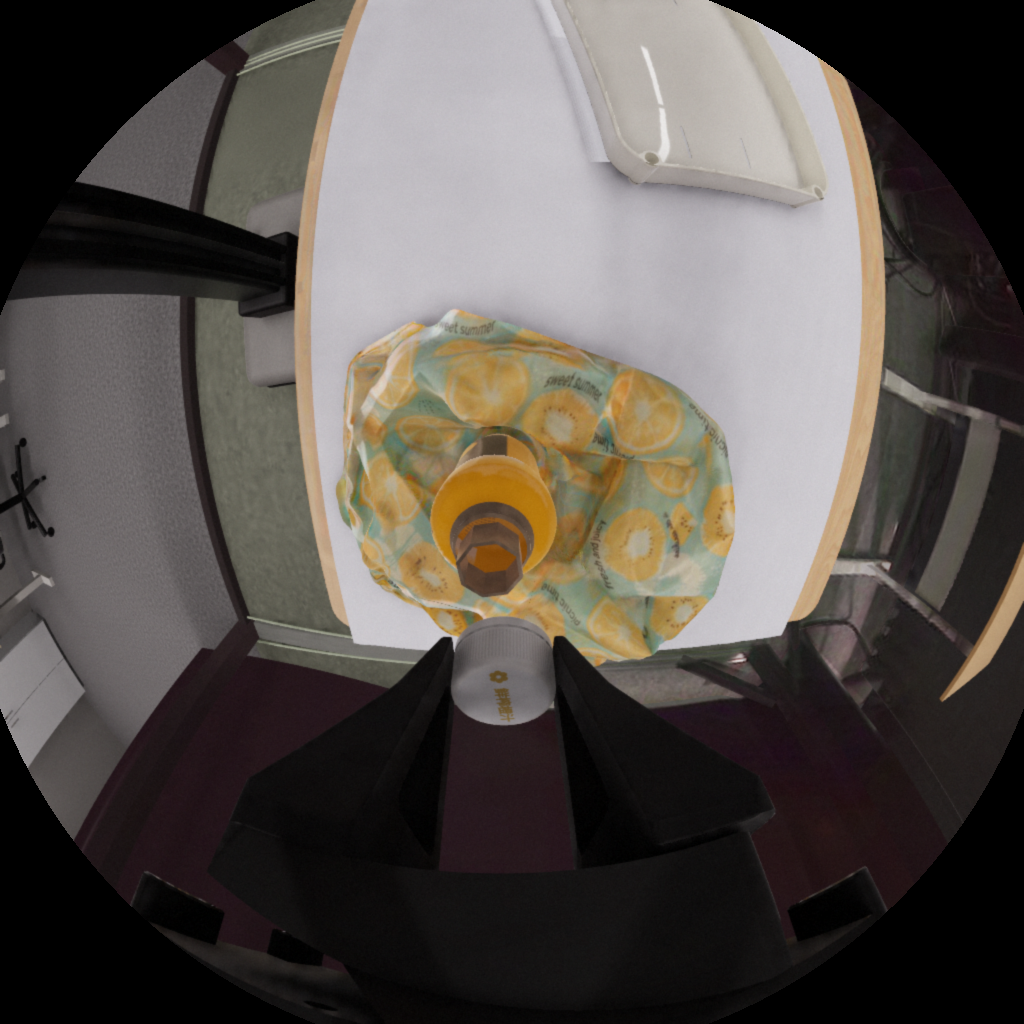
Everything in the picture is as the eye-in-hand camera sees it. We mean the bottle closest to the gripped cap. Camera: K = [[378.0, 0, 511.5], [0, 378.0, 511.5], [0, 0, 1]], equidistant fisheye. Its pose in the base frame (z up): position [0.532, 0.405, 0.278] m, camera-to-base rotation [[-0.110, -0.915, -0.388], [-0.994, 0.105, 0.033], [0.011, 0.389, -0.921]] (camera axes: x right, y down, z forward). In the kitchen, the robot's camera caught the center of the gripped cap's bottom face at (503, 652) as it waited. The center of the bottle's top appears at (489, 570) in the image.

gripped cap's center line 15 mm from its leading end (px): (503, 687)
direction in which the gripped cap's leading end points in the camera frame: [-0.01, -0.40, 0.92]
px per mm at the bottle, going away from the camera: 2.3
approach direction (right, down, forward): [-0.01, -0.39, 0.92]
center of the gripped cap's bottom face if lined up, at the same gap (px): (485, 625)
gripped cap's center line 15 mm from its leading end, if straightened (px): (503, 687)
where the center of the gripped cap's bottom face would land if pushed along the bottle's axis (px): (504, 595)
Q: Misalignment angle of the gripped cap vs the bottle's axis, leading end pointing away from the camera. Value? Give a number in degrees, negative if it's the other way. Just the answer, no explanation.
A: -1
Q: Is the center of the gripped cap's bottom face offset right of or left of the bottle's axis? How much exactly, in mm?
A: right, 6.0 mm
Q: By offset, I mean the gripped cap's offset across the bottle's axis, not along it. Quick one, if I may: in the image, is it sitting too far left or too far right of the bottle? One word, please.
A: right
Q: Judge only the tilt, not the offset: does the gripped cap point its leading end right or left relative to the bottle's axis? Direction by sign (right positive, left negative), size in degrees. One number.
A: 0
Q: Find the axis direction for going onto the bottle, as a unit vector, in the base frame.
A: [0.00, 0.00, -1.00]
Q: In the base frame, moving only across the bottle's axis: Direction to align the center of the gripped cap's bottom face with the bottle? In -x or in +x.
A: +x
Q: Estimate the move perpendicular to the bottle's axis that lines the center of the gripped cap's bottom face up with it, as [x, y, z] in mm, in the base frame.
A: [12.1, 4.1, 0.0]
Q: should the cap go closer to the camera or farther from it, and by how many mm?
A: closer to the camera, 11.3 mm
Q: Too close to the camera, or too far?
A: Too far.
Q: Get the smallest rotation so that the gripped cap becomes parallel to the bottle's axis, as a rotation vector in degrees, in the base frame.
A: [0, 1, 0]
